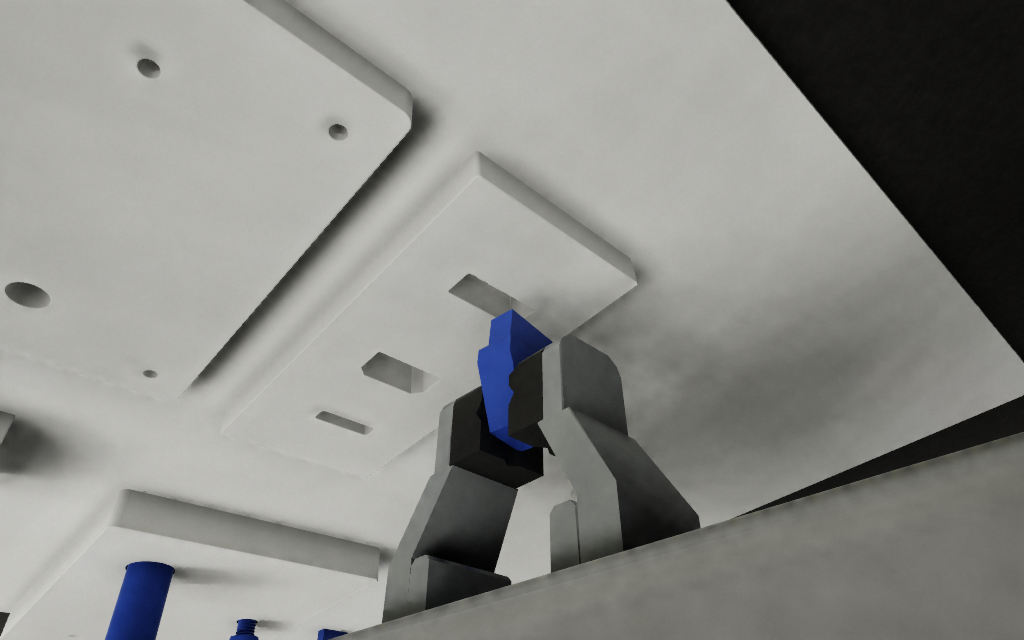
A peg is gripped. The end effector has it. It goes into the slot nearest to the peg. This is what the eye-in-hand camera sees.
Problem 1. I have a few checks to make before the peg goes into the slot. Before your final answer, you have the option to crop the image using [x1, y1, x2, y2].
[400, 190, 630, 420]
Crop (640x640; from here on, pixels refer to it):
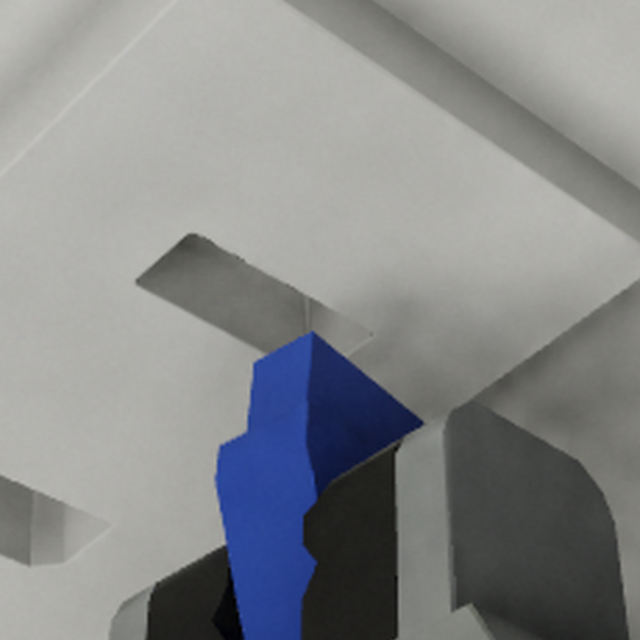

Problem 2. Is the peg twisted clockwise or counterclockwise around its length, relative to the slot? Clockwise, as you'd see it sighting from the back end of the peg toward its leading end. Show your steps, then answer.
Across its leading end, its midline runs from (325, 418) to (384, 389)
Matched to the slot, that would run from (328, 421) to (381, 387)
So it's rolled about 7° clockwise
Answer: Clockwise

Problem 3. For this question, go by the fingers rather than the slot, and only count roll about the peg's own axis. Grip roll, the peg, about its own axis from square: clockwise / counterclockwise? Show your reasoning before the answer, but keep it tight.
Across its leading end, its midline runs from (325, 418) to (384, 389)
Square in the fingers, that would run from (328, 421) to (381, 387)
So it's rolled about 6° clockwise
Answer: Clockwise

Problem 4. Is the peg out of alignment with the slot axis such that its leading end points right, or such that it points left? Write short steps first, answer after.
Leading end at (354, 404)
10 mm back along its center line: (348, 503)
If it were straight, that would be at (366, 503)
The difference has a component of 18.3 px left
At about 12.86 px/mm, that's 18.3 / 12.86 = 1.4 mm
Its back end leans asin(1.4 / 10) = 8° that way, so its leading end points right
Answer: Right

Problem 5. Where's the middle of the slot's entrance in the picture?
(256, 309)

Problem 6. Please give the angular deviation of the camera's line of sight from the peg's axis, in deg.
51

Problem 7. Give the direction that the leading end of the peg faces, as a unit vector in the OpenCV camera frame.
[0.06, -0.76, 0.65]

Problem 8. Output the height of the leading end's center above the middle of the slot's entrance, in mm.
10.6

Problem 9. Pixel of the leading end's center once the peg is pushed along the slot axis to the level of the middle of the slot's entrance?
(342, 309)
